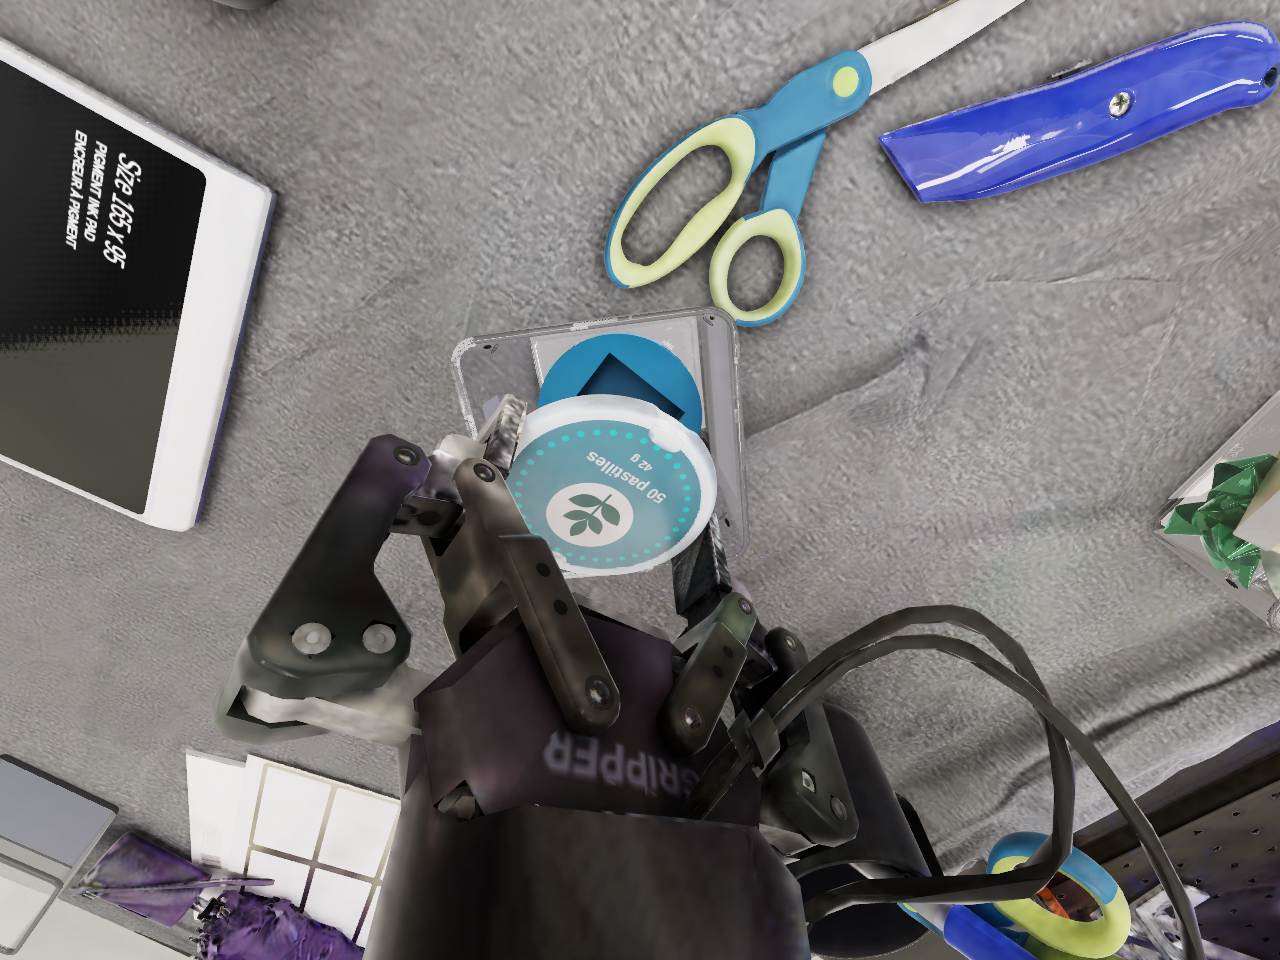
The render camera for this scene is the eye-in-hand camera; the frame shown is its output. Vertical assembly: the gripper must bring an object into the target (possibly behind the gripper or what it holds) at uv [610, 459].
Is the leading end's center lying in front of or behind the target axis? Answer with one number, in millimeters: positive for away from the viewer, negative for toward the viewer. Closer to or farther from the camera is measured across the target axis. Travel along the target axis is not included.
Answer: 5

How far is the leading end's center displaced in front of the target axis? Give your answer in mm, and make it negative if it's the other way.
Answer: -5

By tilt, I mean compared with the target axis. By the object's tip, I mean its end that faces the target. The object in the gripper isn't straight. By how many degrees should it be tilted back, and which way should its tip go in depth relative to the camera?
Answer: 14°, tip away from the camera

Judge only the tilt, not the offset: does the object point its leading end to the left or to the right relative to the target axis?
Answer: left

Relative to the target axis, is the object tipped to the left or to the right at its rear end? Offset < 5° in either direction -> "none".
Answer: right
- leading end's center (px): (603, 492)
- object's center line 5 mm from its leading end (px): (603, 502)
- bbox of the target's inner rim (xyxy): [454, 310, 745, 578]
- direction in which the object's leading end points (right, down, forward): [-0.03, -0.63, 0.78]
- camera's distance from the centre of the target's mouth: 19.9 cm
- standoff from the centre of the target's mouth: 18 mm
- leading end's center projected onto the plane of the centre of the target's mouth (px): (608, 472)
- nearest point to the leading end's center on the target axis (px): (605, 478)
